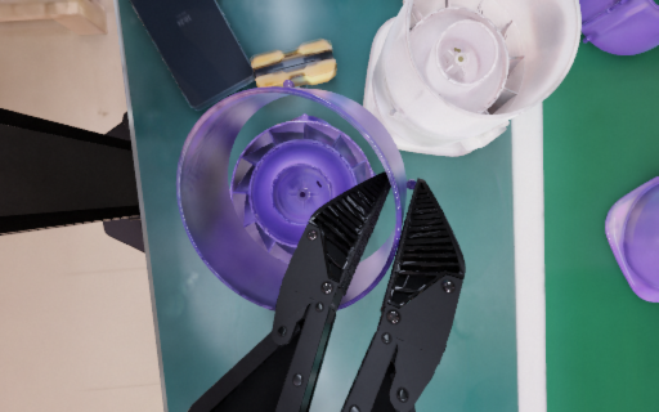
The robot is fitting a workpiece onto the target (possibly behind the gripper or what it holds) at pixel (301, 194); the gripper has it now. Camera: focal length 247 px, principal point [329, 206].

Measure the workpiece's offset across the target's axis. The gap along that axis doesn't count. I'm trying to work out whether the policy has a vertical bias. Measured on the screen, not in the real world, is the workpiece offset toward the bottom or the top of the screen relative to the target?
Top
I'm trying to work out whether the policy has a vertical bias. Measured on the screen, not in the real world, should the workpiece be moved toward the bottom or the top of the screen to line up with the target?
Bottom
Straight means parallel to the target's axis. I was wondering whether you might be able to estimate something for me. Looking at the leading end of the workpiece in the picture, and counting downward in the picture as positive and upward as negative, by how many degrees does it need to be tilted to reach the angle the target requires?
+15°
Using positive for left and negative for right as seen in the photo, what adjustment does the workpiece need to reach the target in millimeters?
+7 mm
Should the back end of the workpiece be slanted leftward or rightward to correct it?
It should be slanted rightward.
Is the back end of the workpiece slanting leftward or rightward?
It slants leftward.
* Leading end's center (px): [308, 192]
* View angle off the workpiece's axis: 24°
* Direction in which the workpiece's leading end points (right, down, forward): [0.23, -0.31, 0.92]
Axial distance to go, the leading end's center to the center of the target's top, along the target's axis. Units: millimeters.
Unclear when looking along the axis: roughly 13 to 34 mm. A side view would settle it.
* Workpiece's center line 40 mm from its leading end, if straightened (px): [304, 192]
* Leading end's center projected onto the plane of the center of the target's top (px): [310, 191]
